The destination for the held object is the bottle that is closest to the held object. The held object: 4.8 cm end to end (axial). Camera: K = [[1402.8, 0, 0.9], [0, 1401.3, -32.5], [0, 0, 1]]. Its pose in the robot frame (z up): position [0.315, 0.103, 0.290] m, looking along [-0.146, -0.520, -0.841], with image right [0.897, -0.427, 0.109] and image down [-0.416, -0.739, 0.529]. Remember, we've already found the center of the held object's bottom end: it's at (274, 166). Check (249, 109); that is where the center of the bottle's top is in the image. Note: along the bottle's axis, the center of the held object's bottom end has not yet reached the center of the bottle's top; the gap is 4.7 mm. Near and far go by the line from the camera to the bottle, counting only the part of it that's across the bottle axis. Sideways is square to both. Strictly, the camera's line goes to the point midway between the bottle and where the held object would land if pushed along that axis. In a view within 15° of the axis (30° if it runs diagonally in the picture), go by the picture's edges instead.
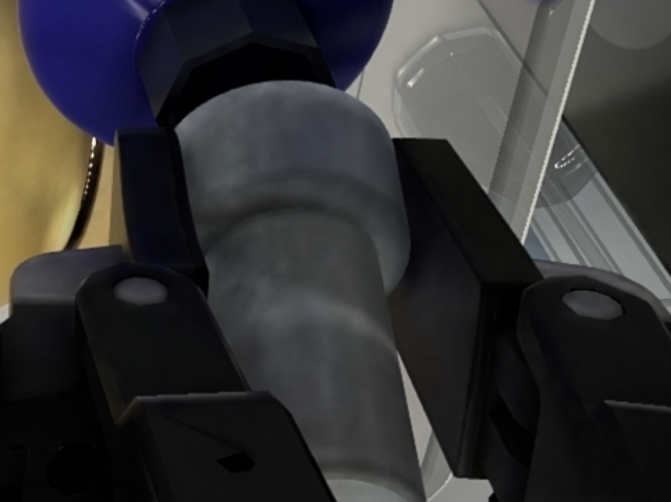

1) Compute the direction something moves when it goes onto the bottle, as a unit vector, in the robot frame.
[0.00, 0.00, -1.00]
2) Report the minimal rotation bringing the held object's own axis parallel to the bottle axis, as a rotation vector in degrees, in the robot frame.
[-1, 8, 0]
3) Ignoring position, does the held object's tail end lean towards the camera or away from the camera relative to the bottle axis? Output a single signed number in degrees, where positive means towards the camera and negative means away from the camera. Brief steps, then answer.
If it were straight, the held object would be seen about 44° from end-on
It's seen about 45° from end-on
Its tail end leans 45 - 44 = 1° away from the camera, so its leading end points towards the camera
So: -1
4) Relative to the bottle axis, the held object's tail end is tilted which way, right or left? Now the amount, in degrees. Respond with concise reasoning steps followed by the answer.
Leading end at (274, 166)
30 mm back along its center line: (314, 373)
If it were straight, that would be at (355, 357)
The difference has a component of 43.2 px left
At about 9.85 px/mm, that's 43.2 / 9.85 = 4.4 mm
Its tail end leans asin(4.4 / 30) = 8° that way, so its leading end points right
So: 8° left
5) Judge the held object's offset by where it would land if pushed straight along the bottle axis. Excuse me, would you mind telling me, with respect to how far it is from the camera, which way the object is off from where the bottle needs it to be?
Too far from the camera
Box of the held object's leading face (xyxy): [157, 78, 392, 246]
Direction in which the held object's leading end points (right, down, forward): [0.02, -0.59, 0.81]
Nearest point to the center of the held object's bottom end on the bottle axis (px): (259, 134)
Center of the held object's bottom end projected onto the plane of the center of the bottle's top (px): (264, 141)
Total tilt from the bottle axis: 8°
